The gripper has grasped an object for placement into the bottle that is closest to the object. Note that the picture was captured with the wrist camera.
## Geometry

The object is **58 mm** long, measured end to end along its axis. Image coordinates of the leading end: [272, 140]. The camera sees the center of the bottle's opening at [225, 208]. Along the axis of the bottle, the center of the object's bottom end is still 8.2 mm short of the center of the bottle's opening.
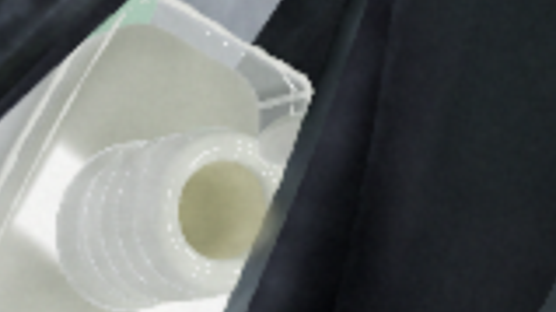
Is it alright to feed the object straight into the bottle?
Not yet. Tilt the object's tail end 5° toward the top of the picture and 7° away from the viewer, pivoting on its leading end. Shift the object 4 mm toward the bottom of the picture. Then push it straight in.
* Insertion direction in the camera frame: [-0.60, 0.25, 0.76]
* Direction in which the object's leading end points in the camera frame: [-0.52, 0.14, 0.84]
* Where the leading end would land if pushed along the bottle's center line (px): [211, 155]
